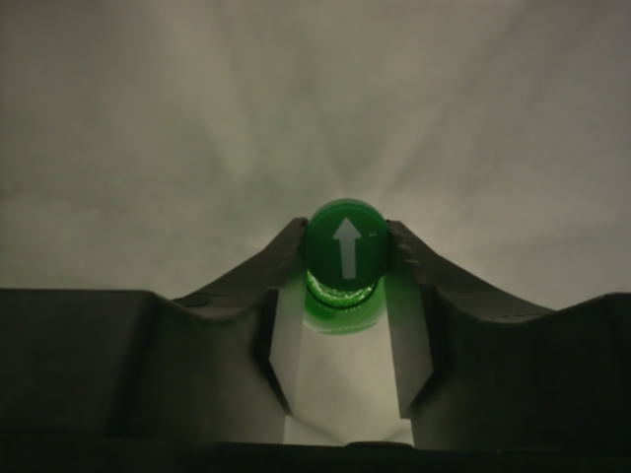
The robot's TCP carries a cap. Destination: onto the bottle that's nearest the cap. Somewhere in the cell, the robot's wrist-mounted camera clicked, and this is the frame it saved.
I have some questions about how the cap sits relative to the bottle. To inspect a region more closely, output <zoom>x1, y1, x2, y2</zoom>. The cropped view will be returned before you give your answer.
<zoom>230, 110, 430, 310</zoom>
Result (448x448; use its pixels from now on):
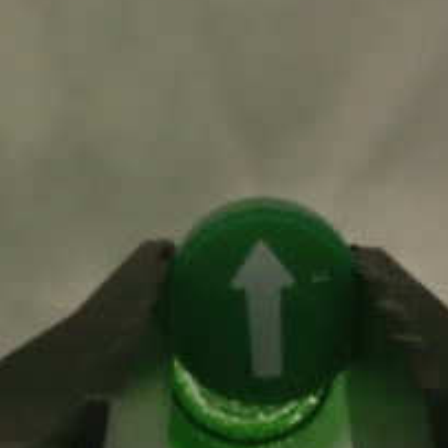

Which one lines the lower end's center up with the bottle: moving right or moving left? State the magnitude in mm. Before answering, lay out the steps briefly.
Lower end at (262,292), bottle at (249,352)
Gap along the axis ≈ 8.5 mm
Pushed straight on, it lands at (261,300)
Its miss has a component of 12.0 px right
Scale that way ≈ 6.12 px/mm
Offset = 12.0 / 6.12 = 2.0 mm
Final answer: 2.0 mm left

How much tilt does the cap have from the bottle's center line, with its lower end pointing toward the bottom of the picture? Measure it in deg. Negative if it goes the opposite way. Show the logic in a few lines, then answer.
Lower end at (262,292)
10 mm back along its center line: (263,307)
If it were straight, that would be at (264,283)
The difference has a component of 23.6 px toward the bottom of the picture
At about 6.84 px/mm, that's 23.6 / 6.84 = 3.5 mm
Its upper end leans asin(3.5 / 10) = 20° that way, so its lower end points toward the top of the picture
Final answer: -20

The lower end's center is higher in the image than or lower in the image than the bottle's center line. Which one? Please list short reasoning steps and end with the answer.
Lower end at (262,292), bottle at (249,352)
Gap along the axis ≈ 8.5 mm
Pushed straight on, it lands at (261,300)
Its miss has a component of 52.6 px toward the top of the picture
Scale that way ≈ 6.08 px/mm
Offset = 52.6 / 6.08 = 8.7 mm
Final answer: Higher
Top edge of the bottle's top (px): (248,277)
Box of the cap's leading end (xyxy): [166, 196, 359, 384]
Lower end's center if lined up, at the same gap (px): (250,348)
